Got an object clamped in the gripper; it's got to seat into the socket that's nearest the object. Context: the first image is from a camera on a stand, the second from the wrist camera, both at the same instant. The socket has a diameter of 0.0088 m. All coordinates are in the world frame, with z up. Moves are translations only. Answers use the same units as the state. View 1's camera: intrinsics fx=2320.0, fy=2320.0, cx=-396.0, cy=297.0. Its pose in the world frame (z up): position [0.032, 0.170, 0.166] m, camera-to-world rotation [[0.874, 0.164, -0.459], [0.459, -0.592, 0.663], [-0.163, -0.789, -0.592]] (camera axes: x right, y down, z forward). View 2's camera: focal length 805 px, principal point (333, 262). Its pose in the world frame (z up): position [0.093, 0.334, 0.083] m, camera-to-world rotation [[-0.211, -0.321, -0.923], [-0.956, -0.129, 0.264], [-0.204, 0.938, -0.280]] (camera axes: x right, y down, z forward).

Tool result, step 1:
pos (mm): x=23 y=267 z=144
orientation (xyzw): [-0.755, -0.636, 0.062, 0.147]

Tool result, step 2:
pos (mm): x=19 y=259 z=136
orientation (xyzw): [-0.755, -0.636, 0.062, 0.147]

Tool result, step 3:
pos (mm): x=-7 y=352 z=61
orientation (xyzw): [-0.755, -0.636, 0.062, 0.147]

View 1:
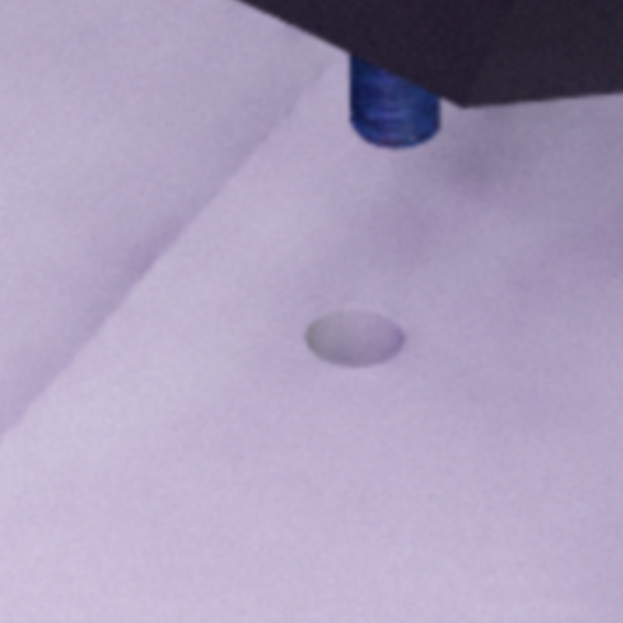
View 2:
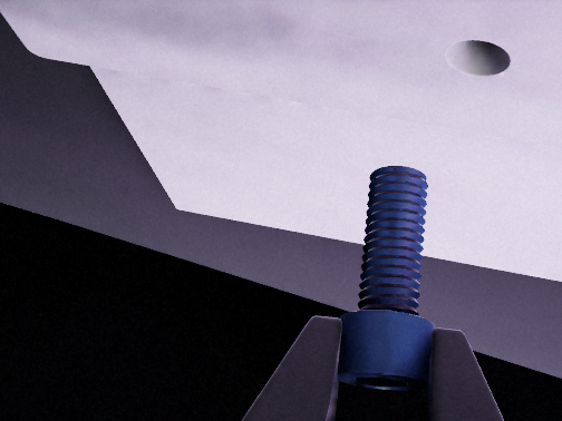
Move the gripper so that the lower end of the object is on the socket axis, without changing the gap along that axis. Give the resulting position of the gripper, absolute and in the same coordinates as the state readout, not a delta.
x=-8 y=345 z=61

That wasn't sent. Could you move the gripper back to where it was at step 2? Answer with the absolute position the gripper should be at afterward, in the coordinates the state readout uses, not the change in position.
x=19 y=259 z=136
